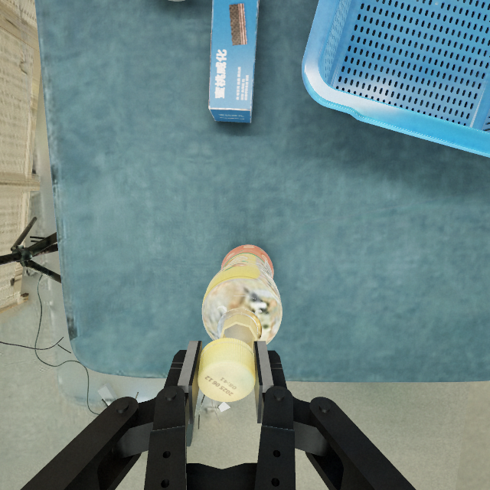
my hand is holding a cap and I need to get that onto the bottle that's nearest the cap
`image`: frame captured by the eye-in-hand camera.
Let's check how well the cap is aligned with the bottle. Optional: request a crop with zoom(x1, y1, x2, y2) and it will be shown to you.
zoom(170, 300, 290, 420)
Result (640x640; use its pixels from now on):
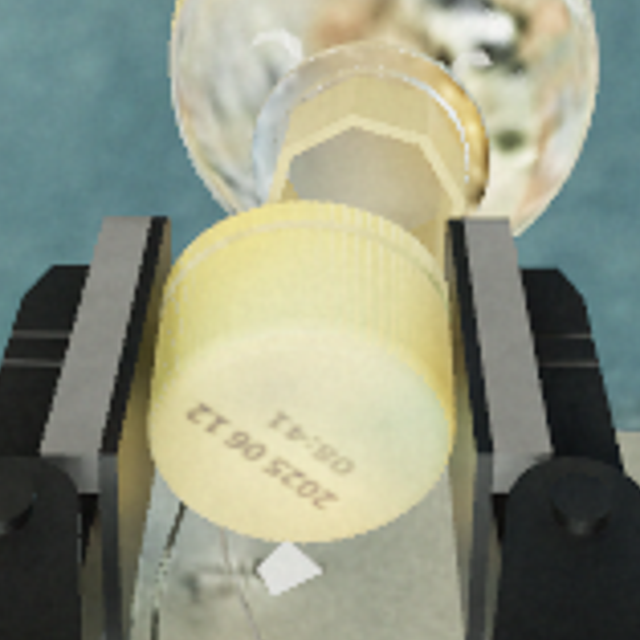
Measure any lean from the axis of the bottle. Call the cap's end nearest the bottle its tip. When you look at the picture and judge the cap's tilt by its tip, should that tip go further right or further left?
The tip should go further right.
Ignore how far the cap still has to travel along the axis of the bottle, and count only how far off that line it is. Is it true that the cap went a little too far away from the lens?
No
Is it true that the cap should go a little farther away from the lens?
Yes
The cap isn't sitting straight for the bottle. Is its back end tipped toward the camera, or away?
Away
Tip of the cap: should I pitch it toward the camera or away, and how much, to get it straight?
Away, 16°
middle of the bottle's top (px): (363, 211)
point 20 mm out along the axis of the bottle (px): (352, 295)
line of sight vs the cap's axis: 46°
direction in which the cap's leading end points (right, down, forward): [-0.02, -0.42, 0.91]
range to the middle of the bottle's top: 20.4 cm
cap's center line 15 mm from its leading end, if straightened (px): (291, 393)
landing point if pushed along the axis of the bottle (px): (329, 191)
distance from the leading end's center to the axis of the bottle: 0.5 cm
